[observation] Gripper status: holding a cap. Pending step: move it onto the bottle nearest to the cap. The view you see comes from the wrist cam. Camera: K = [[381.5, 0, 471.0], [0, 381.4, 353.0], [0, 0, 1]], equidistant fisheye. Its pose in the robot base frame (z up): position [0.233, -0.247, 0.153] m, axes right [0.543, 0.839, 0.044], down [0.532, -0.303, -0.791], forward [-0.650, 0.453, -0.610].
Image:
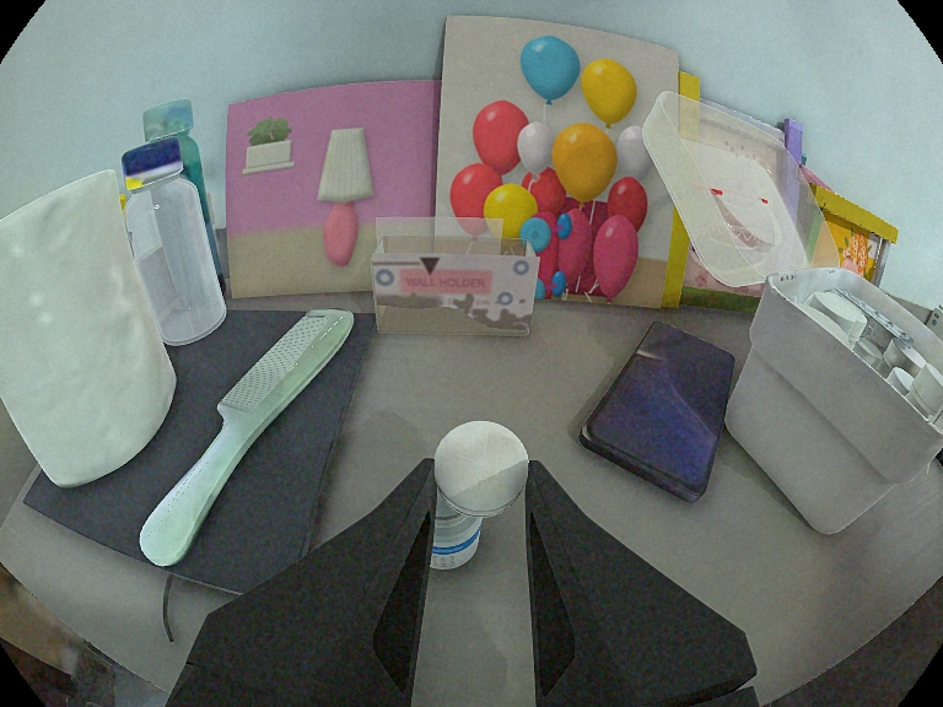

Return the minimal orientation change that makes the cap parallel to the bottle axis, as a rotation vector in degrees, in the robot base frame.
[-13, -17, 0]

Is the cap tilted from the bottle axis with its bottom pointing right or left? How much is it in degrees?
Right, 2 degrees

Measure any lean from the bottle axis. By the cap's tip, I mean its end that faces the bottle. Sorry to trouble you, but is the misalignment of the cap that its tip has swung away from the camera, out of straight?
Yes

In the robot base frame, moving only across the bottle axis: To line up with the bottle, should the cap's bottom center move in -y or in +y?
-y

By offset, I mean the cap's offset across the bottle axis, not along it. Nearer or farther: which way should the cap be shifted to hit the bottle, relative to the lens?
Farther

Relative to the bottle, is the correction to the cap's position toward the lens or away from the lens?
Away from the lens

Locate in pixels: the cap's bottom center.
(480, 474)

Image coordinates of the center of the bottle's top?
(442, 493)

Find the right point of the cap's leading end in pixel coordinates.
(524, 474)

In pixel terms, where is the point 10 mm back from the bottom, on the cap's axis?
(481, 466)

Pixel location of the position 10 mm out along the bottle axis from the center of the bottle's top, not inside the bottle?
(442, 476)

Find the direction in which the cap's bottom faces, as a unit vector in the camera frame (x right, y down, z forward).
[-0.01, 0.52, 0.85]

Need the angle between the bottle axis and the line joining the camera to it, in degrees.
31 degrees

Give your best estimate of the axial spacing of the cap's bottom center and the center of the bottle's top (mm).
15 mm

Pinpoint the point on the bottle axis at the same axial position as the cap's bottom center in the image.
(442, 468)

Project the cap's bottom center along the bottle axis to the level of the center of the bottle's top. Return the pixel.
(477, 498)
